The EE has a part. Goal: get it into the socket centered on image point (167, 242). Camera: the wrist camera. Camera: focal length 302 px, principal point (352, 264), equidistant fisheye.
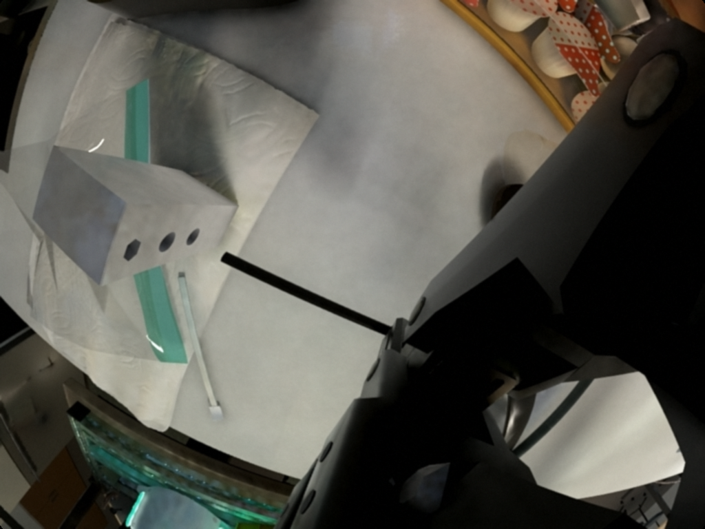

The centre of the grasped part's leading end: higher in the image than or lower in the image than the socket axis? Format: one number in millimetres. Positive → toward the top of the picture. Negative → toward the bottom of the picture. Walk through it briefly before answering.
Leading end at (223, 256), socket at (167, 242)
Gap along the axis ≈ 21.9 mm
Pushed straight in, it lands at (174, 224)
Its miss has a component of 18.8 px toward the top of the picture
Scale that way ≈ 2.87 px/mm
Offset = 18.8 / 2.87 = 6.6 mm
Answer: +6.6
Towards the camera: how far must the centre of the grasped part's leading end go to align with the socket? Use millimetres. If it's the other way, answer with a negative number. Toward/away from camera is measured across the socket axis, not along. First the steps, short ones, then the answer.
Leading end at (223, 256), socket at (167, 242)
Gap along the axis ≈ 21.9 mm
Pushed straight in, it lands at (174, 224)
Its miss has a component of 3.6 px nearer to the camera
Scale that way ≈ 1.19 px/mm
Offset = 3.6 / 1.19 = 3.0 mm
Answer: -3.0
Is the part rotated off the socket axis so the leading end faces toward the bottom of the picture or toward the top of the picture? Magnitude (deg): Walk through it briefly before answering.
Leading end at (223, 256)
50 mm back along its center line: (360, 319)
If it were straight, that would be at (353, 333)
The difference has a component of 15.3 px toward the top of the picture
At about 2.97 px/mm, that's 15.3 / 2.97 = 5.2 mm
Its tail end leans asin(5.2 / 50) = 6° that way, so its leading end points toward the bottom of the picture
Answer: down, 6 degrees
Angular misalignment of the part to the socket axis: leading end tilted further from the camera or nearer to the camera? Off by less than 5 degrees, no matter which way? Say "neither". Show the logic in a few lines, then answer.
If it were straight, the part would be seen about 75° from end-on
It's seen about 76° from end-on
Its tail end leans 76 - 75 = 1° further from the camera, so its leading end points nearer to the camera
Answer: neither
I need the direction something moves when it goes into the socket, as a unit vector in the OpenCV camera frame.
[-0.85, -0.51, -0.12]
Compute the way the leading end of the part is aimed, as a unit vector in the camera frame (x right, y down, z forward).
[-0.89, -0.42, -0.15]
